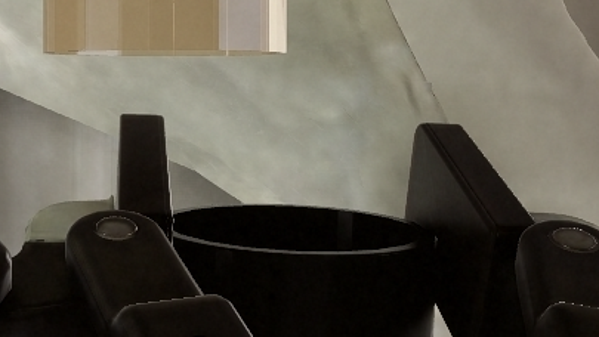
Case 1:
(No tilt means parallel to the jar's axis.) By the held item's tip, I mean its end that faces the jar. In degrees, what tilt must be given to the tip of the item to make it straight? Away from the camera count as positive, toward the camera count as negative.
+2°
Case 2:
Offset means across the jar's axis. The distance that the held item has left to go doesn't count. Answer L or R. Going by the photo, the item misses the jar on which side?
R
